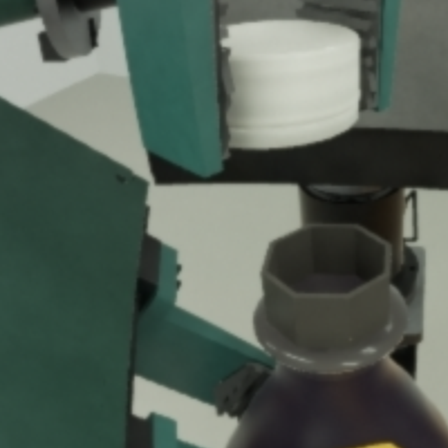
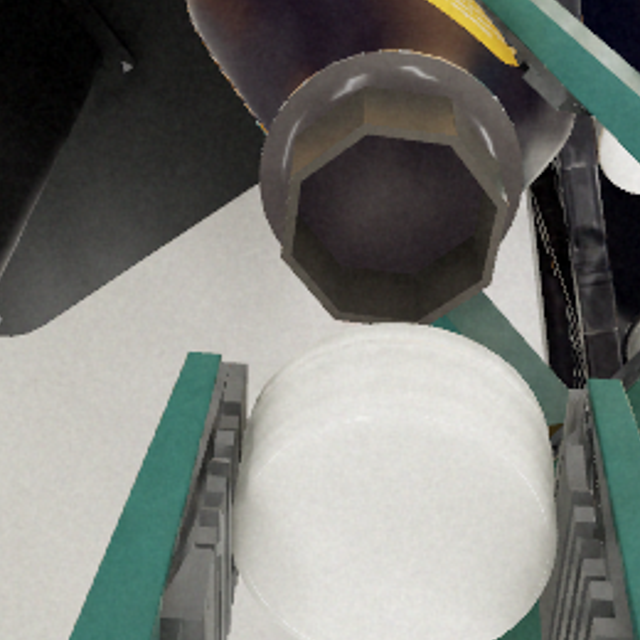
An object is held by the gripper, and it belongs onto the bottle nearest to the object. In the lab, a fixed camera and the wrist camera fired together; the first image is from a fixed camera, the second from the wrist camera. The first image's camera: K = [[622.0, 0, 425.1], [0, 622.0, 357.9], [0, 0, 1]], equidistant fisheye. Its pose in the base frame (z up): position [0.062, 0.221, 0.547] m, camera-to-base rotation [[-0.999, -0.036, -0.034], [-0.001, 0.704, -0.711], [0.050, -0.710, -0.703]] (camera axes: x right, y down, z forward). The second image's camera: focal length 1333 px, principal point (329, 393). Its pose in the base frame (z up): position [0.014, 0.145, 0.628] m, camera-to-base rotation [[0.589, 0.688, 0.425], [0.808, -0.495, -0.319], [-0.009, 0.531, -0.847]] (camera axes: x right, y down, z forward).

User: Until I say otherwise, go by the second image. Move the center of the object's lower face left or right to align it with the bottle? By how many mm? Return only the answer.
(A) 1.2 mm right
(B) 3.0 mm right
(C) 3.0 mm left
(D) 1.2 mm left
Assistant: A
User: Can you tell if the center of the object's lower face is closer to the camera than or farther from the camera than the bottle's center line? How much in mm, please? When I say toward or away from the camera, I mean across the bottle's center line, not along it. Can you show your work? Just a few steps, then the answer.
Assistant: The second image: leading end at (396, 451), bottle at (392, 232)
The first image: leading end at (273, 117), bottle at (327, 256)
Let g be the gap along the axis, d the offset away from the second image's camera, and s the offset to the right in the second image
s ≈ -1.2 mm
In the second image it looks 26.5 mm out along the axis: 0.43 g + 0.9 d + 0.01 s = 26.5
In the first image it looks 31.4 mm out along the axis: 0.82 g + 0.38 d - 0.44 s = 31.4
Solving: g = 30.8 mm, d = 14.7 mm
Final answer: Farther, 14.7 mm
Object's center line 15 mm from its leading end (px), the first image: (271, 51)
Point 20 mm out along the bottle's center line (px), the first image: (323, 180)
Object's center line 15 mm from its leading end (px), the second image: (392, 528)
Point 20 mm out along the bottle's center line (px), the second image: (397, 302)
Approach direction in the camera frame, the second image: [0.01, -0.53, 0.85]
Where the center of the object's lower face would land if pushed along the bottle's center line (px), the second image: (389, 327)
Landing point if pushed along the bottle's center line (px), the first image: (283, 235)
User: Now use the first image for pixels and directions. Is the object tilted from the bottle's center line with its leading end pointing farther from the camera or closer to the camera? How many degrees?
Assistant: Closer, 3°
